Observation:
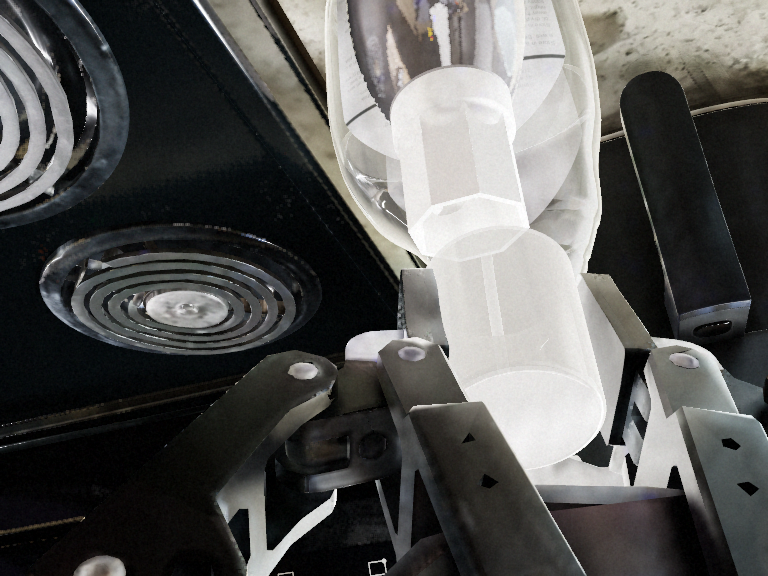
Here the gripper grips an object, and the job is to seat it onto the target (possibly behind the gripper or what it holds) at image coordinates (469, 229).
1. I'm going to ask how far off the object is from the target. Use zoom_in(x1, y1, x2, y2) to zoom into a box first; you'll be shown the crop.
zoom_in(200, 146, 630, 576)
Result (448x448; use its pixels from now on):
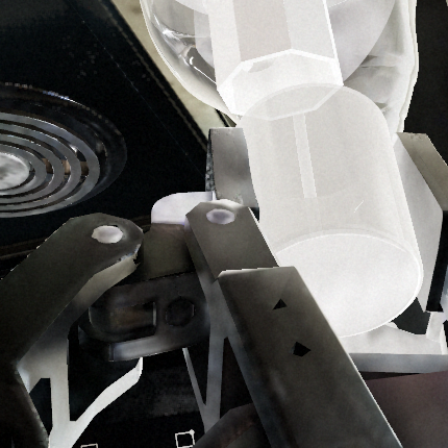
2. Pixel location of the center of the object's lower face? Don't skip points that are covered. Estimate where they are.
(309, 145)
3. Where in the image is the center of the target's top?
(280, 87)
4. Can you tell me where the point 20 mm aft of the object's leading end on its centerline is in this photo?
(320, 209)
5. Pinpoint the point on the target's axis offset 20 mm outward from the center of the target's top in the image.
(292, 161)
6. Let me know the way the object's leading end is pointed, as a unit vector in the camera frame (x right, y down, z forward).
[-0.01, -0.66, 0.75]
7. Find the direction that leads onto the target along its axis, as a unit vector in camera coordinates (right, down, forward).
[-0.08, -0.87, 0.48]
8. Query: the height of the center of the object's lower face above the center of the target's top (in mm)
15.6
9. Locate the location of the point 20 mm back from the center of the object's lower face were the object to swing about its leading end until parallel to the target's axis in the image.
(323, 226)
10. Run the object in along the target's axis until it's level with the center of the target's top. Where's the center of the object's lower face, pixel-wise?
(298, 88)
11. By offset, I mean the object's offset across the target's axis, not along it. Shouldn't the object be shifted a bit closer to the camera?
Yes
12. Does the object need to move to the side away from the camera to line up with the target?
No
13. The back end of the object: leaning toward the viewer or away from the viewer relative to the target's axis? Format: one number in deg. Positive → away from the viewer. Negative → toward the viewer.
-20
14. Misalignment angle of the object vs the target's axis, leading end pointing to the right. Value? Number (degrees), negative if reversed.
0
